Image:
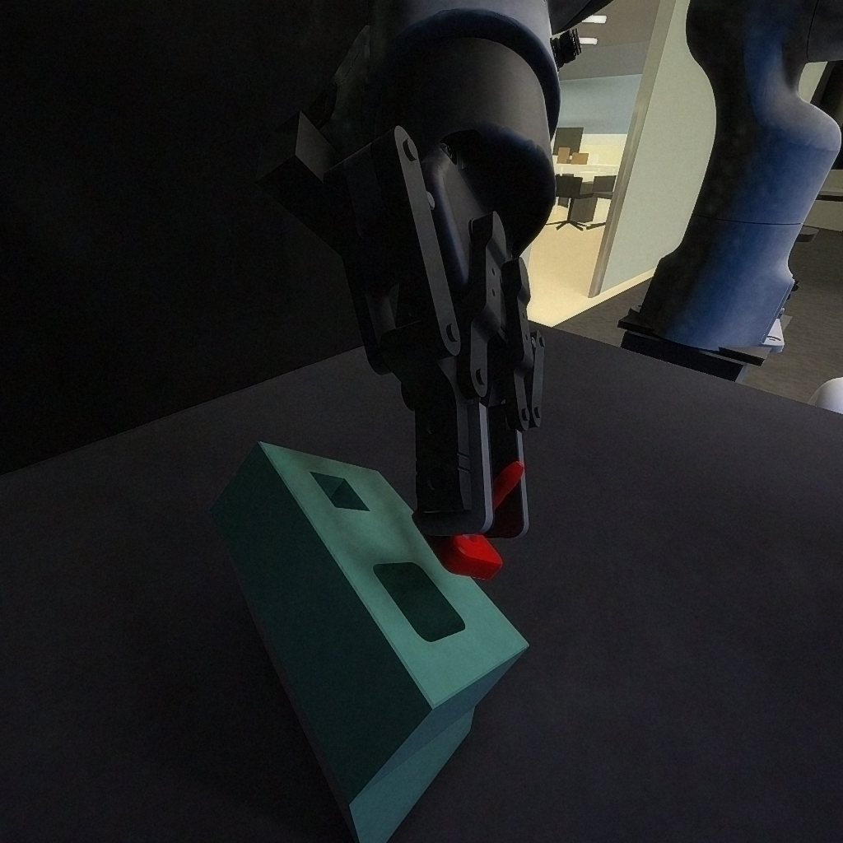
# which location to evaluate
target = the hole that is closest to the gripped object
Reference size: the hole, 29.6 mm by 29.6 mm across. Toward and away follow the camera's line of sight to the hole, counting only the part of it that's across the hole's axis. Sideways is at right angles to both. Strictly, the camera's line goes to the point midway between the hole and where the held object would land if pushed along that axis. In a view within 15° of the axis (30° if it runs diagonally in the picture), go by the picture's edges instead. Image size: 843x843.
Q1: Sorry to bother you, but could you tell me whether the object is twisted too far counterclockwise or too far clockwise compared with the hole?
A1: Clockwise
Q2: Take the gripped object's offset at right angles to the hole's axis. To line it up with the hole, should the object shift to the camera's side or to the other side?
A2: the camera's side
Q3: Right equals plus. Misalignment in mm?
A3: -2.7 mm
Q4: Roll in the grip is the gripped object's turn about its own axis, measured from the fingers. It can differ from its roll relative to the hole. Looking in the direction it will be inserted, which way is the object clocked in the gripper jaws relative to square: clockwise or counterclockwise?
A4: Clockwise
